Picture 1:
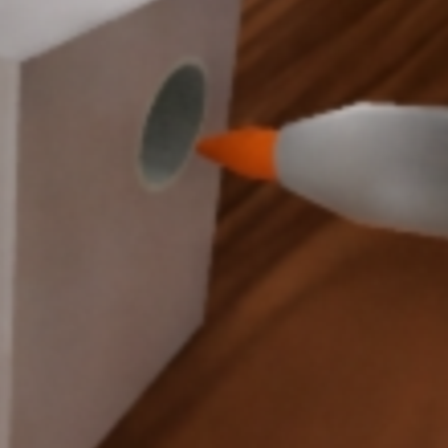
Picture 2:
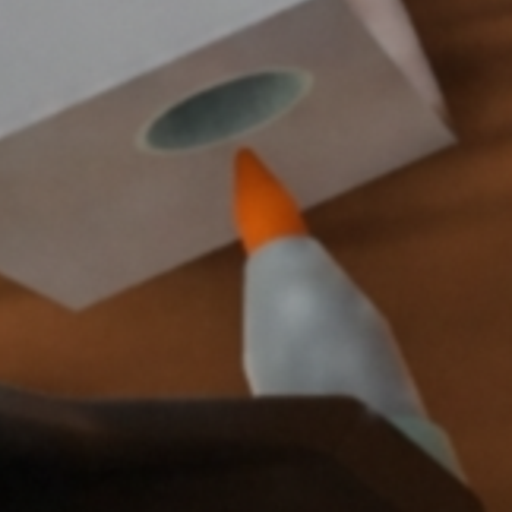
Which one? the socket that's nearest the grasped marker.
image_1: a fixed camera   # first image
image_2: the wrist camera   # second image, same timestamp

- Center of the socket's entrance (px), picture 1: (174, 124)
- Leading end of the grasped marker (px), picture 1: (194, 146)
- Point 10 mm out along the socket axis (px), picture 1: (269, 158)
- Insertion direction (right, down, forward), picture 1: [-0.87, -0.25, 0.43]
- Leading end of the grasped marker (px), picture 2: (241, 147)
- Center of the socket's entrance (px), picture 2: (224, 111)
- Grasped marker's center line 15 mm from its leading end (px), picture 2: (308, 328)
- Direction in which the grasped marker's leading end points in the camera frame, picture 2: [-0.30, -0.72, 0.62]
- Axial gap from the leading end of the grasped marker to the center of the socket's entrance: 2.4 mm
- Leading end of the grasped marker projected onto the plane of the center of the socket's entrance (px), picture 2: (229, 116)
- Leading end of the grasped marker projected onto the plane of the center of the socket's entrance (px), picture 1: (173, 138)
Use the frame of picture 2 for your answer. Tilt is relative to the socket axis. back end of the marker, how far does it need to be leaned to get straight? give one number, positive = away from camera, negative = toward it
+14°
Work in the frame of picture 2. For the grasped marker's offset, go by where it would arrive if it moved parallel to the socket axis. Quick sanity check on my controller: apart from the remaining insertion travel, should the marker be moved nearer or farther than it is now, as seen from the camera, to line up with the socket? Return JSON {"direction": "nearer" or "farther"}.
{"direction": "nearer"}
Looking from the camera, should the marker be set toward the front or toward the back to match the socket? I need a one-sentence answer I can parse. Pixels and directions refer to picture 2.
It should be set toward the front.
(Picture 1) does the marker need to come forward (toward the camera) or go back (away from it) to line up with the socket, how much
forward, 0.7 mm
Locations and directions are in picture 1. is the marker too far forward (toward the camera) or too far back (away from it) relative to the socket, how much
too far back, 0.7 mm
